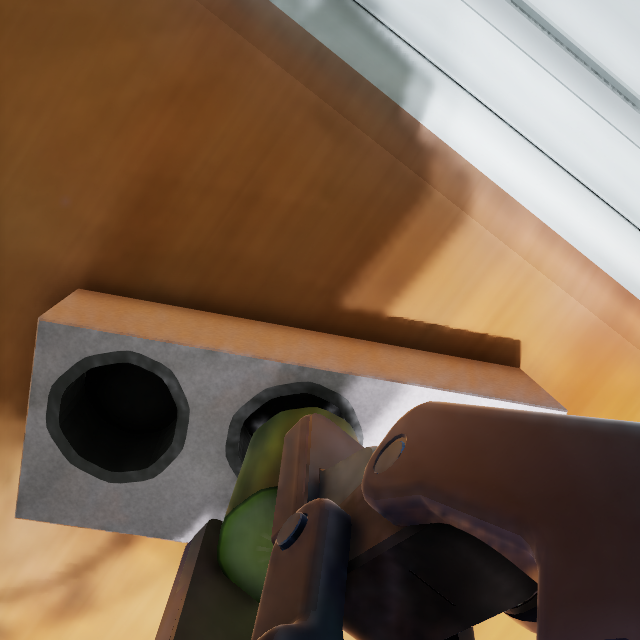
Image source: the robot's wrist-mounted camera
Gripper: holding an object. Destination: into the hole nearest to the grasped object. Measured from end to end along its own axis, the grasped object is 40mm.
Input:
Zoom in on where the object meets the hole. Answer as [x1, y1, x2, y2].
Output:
[190, 350, 410, 570]
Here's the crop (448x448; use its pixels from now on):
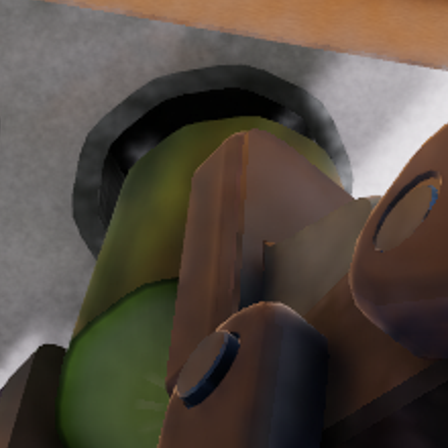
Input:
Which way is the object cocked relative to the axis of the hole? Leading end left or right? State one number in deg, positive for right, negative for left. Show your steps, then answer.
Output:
Leading end at x=235, y=227
10 mm back along its center line: x=230, y=265
If it were straight, that would be at x=239, y=267
The difference has a component of 9.1 px left
At about 9.28 px/mm, that's 9.1 / 9.28 = 1.0 mm
Its tail end leans asin(1.0 / 10) = 6° that way, so its leading end points right
Answer: 6
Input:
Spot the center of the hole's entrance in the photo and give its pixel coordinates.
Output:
x=215, y=197
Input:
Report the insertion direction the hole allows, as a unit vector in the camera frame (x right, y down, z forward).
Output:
[-0.07, -0.23, 0.97]
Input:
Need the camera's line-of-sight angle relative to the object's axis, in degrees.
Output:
24
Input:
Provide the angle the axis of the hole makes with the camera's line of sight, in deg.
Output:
24
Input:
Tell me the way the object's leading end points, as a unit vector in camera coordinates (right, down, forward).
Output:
[0.03, -0.22, 0.98]
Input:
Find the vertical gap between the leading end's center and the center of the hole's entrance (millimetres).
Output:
8.8
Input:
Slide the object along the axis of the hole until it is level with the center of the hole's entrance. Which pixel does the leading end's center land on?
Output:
x=232, y=196
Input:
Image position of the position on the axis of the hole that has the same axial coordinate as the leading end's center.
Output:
x=218, y=228
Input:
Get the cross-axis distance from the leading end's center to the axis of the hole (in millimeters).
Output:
1.9
